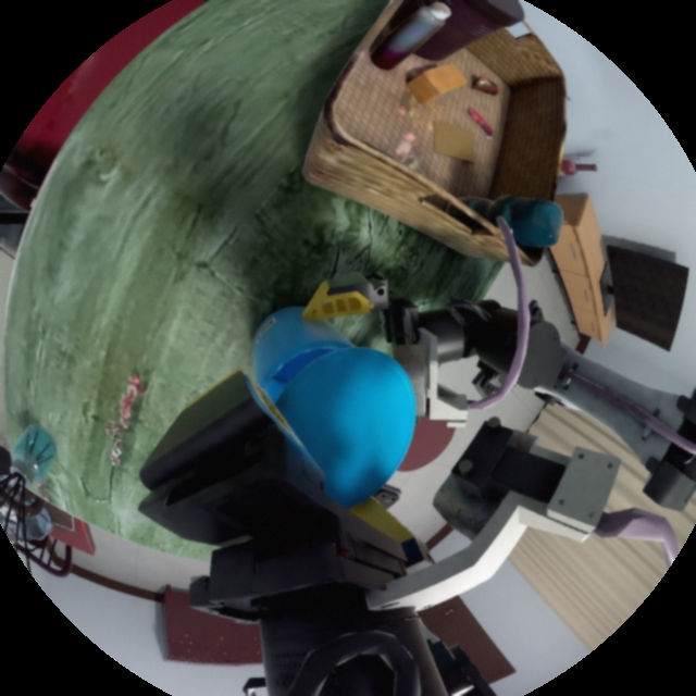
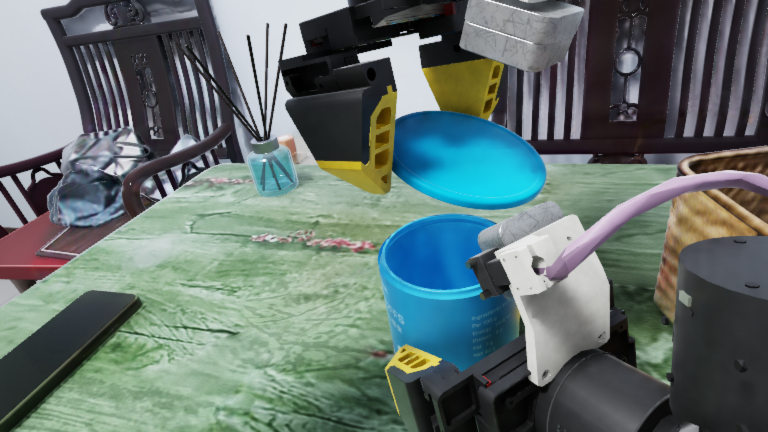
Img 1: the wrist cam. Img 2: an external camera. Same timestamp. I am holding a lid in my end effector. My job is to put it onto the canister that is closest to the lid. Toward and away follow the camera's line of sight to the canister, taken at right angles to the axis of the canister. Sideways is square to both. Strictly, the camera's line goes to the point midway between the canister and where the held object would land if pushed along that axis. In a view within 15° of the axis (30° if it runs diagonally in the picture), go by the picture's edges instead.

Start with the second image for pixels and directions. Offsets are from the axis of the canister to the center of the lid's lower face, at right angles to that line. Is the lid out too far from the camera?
Yes
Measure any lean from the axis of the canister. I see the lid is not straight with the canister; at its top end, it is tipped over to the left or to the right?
It is tipped to the right.
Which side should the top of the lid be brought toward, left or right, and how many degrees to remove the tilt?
Left, 17°
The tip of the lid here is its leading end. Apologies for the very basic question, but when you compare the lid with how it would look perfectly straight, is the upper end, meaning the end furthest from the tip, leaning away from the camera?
No
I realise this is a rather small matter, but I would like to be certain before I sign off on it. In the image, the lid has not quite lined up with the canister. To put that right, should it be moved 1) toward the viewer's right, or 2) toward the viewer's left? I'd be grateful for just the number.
2
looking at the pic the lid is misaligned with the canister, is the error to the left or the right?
to the right
